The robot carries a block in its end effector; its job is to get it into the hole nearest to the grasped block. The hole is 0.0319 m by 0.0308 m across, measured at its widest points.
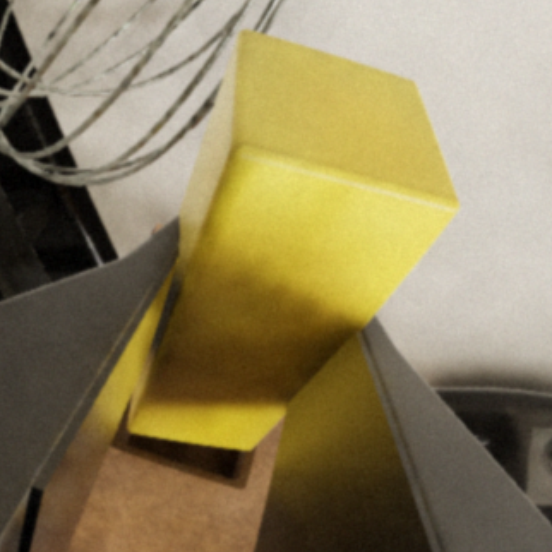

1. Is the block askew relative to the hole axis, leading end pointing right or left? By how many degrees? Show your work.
Leading end at [193, 390]
50 mm back along its center line: [264, 261]
If it were straight, that would be at [234, 227]
The difference has a component of 37.3 px right
At about 6.13 px/mm, that's 37.3 / 6.13 = 6.1 mm
Its rear end leans asin(6.1 / 50) = 7° that way, so its leading end points left
Answer: 7° left
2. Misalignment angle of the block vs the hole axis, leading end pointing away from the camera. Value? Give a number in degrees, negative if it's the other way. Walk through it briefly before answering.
Leading end at [193, 390]
50 mm back along its center line: [264, 261]
If it were straight, that would be at [234, 227]
The difference has a component of 22.8 px toward the camera
At about 4.01 px/mm, that's 22.8 / 4.01 = 5.7 mm
Its rear end leans asin(5.7 / 50) = 7° that way, so its leading end points away from the camera
Answer: 7
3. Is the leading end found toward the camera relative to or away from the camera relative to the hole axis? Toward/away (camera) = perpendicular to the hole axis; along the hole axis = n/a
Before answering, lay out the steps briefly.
Leading end at [193, 390], hole at [193, 412]
Gap along the axis ≈ 18.7 mm
Pushed straight in, it lands at [184, 428]
Its miss has a component of 18.2 px toward the camera
Scale that way ≈ 3.27 px/mm
Offset = 18.2 / 3.27 = 5.6 mm
Answer: Toward
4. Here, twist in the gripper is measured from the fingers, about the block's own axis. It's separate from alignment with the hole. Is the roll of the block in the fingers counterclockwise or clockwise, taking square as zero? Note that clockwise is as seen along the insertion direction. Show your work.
Across its leading end, its midline runs from [133, 379] to [252, 399]
Square in the fingers, that would run from [136, 370] to [251, 409]
So it's rolled about 10° counterclockwise
Answer: Counterclockwise
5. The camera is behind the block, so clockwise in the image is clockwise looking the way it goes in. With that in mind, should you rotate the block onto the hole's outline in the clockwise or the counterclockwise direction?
Rotate it in the clockwise direction.
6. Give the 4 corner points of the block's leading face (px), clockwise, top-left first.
[141, 329], [253, 350], [251, 452], [125, 433]
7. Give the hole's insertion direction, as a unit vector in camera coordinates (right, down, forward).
[-0.18, 0.79, 0.59]
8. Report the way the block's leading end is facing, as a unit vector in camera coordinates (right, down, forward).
[-0.28, 0.68, 0.67]
